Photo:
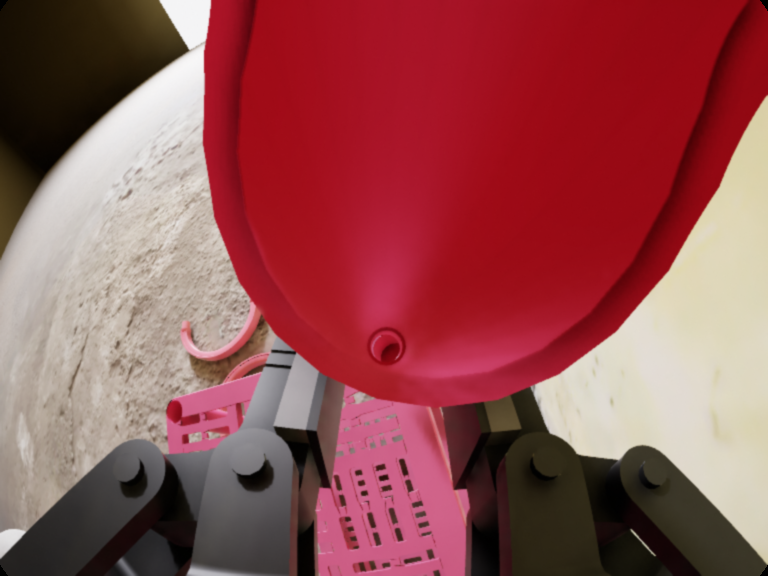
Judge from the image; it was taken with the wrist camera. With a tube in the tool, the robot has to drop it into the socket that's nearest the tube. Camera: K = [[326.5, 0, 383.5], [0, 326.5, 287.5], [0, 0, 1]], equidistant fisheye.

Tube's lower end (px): (385, 348)
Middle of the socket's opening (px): (388, 348)
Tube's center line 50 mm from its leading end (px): (387, 343)
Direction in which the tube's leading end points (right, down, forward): [-0.01, 0.23, 0.97]
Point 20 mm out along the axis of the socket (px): (381, 339)
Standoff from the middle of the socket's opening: 13.2 mm
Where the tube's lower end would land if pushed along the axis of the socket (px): (390, 354)
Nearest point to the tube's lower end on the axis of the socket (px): (384, 342)
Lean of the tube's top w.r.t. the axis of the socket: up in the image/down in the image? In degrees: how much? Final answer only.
Down, 14°
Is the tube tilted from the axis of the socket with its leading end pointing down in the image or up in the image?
Up
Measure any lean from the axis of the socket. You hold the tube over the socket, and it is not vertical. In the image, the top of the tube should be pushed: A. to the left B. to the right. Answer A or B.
A
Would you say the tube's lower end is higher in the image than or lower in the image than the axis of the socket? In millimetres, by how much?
Lower, 4.0 mm
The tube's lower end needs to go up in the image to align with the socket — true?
Yes
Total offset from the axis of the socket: 4.1 mm
